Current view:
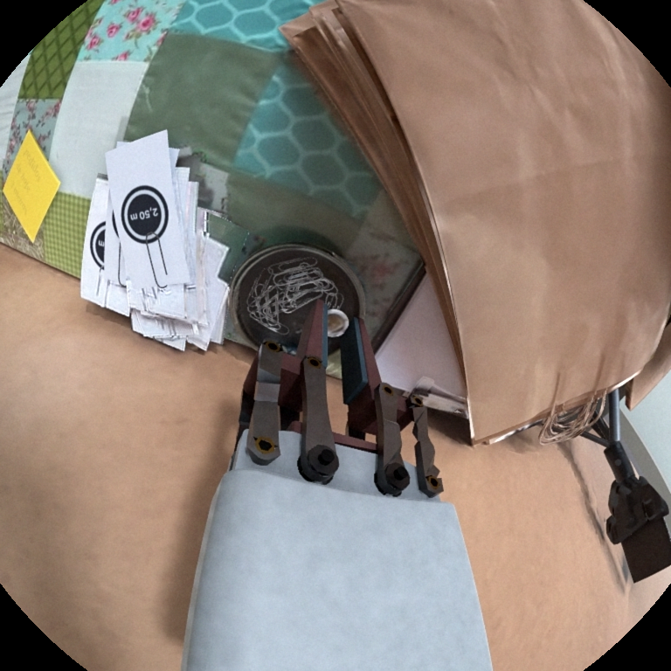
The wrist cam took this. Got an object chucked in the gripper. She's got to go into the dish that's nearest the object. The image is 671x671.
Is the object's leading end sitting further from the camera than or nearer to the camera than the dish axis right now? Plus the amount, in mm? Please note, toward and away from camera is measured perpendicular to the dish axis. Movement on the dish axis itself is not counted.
5.1 mm further
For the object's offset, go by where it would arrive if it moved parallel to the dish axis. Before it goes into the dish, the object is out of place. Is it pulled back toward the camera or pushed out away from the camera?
Pushed out
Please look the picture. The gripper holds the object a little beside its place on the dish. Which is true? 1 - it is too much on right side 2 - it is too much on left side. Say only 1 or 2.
1
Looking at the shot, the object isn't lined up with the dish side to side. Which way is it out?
Right
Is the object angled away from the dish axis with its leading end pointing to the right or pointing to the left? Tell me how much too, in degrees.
0°
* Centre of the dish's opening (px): (295, 310)
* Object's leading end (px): (333, 322)
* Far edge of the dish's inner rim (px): (294, 361)
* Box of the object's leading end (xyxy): [317, 309, 348, 335]
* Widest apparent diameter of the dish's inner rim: 131 px
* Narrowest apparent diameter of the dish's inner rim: 114 px
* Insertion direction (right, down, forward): [-0.02, -0.58, 0.82]
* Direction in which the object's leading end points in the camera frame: [-0.02, -0.56, 0.83]
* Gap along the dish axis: 3.2 mm
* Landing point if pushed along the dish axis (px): (333, 320)
